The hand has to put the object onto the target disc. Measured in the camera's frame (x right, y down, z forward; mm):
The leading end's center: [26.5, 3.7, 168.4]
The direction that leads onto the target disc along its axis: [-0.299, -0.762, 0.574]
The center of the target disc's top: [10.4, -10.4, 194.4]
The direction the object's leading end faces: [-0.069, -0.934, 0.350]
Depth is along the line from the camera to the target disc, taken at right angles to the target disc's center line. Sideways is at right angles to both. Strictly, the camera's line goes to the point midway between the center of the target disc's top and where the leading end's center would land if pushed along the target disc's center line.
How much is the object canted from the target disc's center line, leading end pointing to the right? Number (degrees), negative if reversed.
18
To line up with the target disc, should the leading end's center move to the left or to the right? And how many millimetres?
11 mm left
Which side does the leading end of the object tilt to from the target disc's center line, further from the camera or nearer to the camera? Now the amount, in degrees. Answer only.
12 degrees nearer
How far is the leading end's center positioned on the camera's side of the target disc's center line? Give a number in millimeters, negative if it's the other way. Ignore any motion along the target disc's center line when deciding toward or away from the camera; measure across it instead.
9
